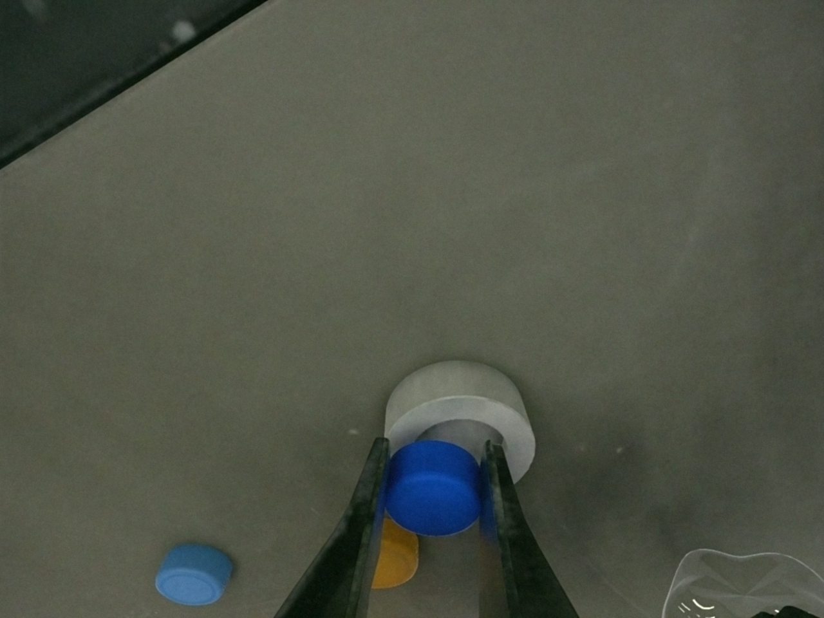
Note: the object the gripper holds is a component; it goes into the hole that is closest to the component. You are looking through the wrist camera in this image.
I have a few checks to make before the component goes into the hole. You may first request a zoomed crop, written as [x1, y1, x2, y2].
[290, 320, 560, 590]
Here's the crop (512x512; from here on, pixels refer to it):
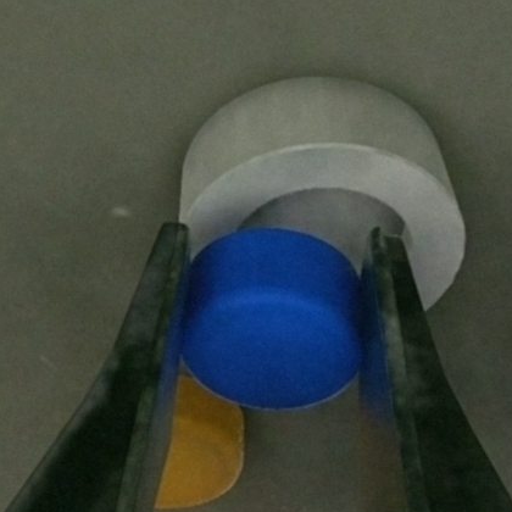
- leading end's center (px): [272, 290]
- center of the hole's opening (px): [320, 255]
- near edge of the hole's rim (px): [316, 187]
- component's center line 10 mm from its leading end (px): [270, 340]
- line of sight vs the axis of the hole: 48°
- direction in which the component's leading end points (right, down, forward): [0.07, -0.50, 0.86]
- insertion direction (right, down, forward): [0.00, -0.49, 0.87]
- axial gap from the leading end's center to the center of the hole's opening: 10.4 mm
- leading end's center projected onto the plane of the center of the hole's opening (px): [269, 244]
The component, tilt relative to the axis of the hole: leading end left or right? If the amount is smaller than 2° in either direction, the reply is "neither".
right
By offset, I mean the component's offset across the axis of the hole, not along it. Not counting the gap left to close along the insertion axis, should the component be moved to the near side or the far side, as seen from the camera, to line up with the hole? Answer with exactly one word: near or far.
far
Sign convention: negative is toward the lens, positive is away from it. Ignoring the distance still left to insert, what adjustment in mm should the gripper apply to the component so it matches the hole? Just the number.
4.0
